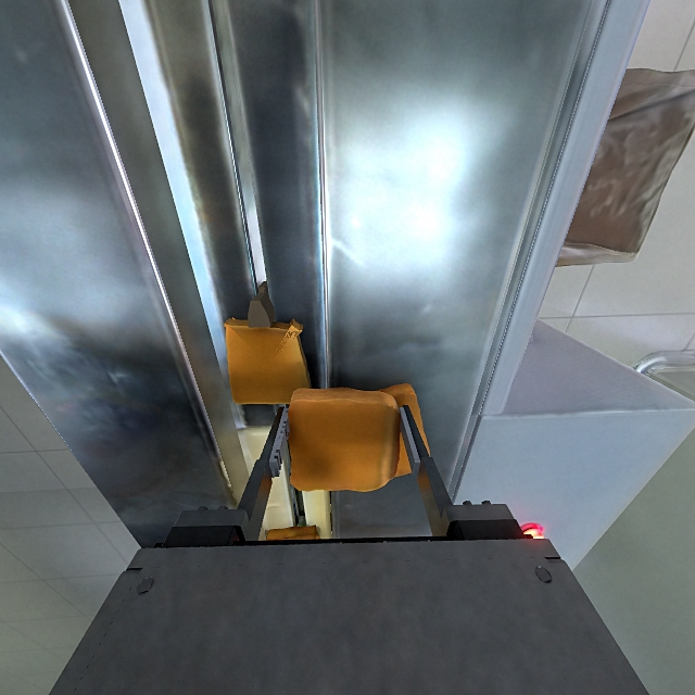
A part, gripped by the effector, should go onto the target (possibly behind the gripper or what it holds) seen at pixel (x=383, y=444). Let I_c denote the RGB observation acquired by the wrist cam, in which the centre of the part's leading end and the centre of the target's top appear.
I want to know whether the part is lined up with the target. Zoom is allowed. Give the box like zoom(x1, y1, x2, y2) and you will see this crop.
zoom(160, 230, 520, 590)
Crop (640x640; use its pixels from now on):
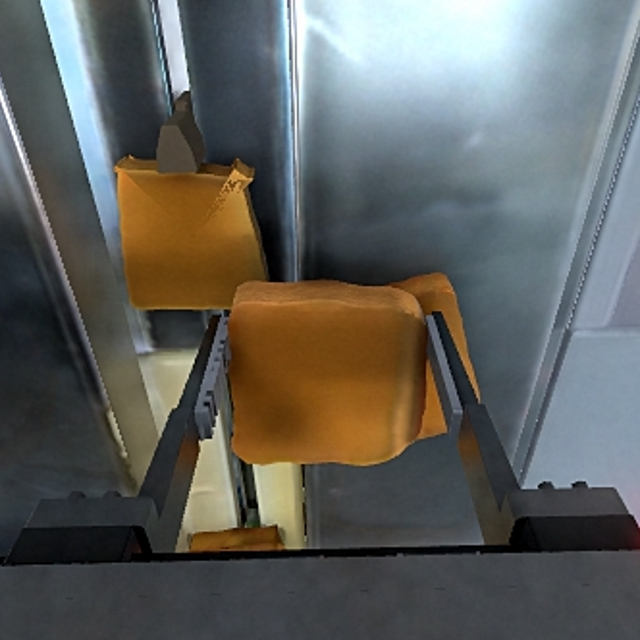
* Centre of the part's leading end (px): (327, 367)
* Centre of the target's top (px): (397, 380)
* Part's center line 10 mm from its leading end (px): (328, 386)
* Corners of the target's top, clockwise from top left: (292, 326), (459, 284), (485, 426), (347, 457)
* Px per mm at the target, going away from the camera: 1.6
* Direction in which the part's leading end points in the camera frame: [-0.02, -0.48, 0.88]
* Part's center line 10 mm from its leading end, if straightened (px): (329, 386)
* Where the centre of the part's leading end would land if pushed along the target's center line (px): (327, 358)
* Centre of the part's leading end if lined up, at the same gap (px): (399, 389)
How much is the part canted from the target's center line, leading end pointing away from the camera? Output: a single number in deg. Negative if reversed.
-0.4
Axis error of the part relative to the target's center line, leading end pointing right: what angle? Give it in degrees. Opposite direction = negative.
1.8
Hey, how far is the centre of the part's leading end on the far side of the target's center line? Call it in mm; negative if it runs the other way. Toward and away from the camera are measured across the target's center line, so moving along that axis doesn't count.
-19.4
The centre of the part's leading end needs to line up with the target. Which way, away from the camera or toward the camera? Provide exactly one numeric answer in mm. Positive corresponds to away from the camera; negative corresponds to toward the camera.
19.4
